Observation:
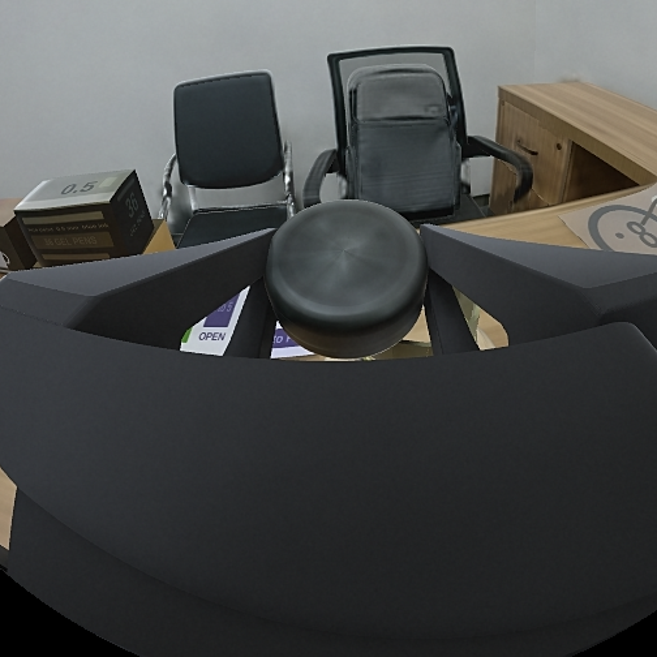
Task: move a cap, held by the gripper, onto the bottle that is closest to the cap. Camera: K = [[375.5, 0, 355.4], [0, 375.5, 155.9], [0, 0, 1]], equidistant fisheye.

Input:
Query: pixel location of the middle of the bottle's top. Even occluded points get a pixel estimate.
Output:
(420, 298)
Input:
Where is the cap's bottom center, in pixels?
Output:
(347, 291)
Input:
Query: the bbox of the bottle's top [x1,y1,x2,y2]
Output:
[359, 260, 480, 346]
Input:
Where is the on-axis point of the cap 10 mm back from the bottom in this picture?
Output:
(345, 270)
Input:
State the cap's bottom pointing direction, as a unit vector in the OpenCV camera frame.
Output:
[0.04, 0.81, 0.59]
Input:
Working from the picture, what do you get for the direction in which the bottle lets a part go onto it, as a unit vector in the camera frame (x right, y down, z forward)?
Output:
[0.06, 0.92, 0.40]
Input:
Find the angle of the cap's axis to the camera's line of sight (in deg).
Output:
33 deg
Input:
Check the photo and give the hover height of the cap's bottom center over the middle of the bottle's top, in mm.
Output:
6 mm
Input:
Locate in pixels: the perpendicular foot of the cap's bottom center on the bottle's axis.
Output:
(421, 283)
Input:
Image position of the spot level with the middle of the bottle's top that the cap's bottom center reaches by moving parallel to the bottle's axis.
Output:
(349, 306)
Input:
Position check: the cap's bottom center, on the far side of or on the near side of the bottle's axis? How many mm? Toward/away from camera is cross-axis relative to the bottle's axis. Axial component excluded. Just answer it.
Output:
Near side, 2 mm
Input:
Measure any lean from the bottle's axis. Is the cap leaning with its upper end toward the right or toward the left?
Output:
Its upper end is leaning toward the right.
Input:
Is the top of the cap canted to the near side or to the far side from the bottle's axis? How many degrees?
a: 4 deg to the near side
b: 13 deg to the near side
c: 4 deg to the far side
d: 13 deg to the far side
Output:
b
